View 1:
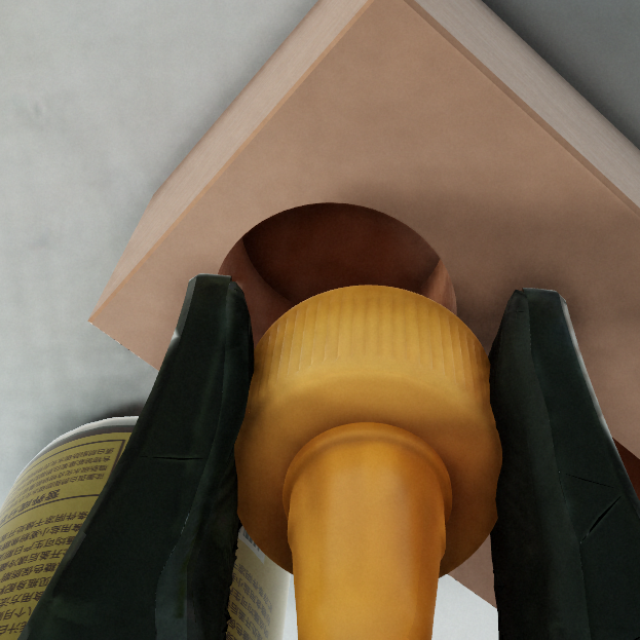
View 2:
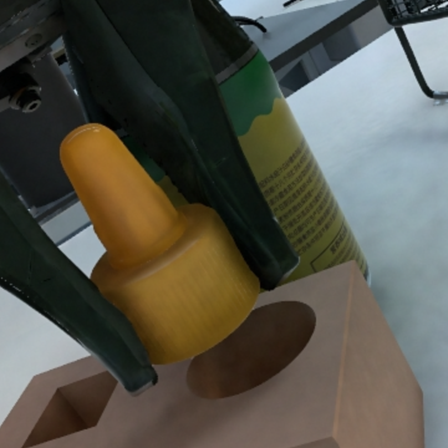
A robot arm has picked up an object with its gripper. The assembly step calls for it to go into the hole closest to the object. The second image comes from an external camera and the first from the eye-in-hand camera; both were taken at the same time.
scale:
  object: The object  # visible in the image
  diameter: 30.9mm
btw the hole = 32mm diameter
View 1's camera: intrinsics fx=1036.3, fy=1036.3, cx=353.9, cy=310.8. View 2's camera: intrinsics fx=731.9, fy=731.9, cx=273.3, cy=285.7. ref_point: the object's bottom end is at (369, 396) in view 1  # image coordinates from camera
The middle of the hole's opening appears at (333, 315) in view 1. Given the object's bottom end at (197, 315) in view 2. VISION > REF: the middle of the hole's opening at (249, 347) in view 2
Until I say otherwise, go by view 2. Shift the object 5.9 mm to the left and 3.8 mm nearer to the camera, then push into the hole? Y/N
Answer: No. That move goes the wrong way. Swing the object's tail end 4° further from the camera, pivoting on its leading end. Move the object 5.9 mm to the right and 3.8 mm nearer to the camera. Then slide it straight in.
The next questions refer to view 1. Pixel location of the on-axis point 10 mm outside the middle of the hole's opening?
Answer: (329, 356)
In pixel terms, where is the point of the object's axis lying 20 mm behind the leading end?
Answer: (367, 493)
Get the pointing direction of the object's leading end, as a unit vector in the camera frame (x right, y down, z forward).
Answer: [0.02, -0.44, 0.90]
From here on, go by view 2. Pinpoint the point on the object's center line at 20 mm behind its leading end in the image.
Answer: (149, 241)
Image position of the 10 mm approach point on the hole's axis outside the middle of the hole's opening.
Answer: (227, 311)
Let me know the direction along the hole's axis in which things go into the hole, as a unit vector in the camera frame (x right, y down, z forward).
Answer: [0.46, 0.78, 0.42]
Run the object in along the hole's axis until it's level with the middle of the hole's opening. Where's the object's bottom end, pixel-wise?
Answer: (223, 354)
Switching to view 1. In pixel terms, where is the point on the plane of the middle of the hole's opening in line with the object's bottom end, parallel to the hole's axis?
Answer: (371, 348)
